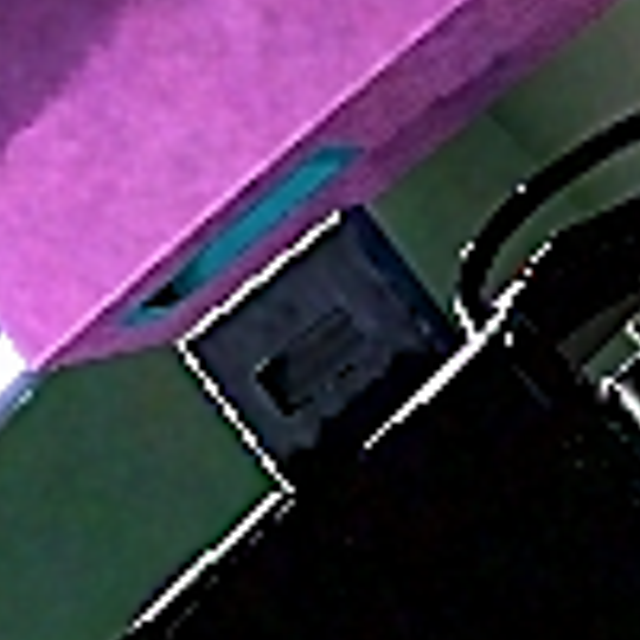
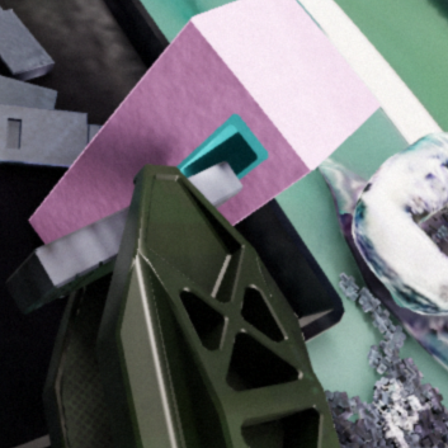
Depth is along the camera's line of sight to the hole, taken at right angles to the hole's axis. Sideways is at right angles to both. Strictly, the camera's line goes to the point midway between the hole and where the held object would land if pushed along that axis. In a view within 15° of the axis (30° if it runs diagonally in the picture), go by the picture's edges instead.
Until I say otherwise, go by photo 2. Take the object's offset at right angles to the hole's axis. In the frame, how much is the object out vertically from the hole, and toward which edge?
3.8 mm, toward the bottom edge
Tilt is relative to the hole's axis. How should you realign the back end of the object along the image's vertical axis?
Tilt it down
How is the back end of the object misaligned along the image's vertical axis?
Tilted up
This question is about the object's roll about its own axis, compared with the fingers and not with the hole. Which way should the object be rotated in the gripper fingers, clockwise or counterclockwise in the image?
Counterclockwise
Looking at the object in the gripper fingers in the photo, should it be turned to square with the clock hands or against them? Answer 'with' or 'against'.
against
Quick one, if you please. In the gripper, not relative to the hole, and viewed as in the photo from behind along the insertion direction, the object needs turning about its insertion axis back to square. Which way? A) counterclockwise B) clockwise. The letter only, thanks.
A
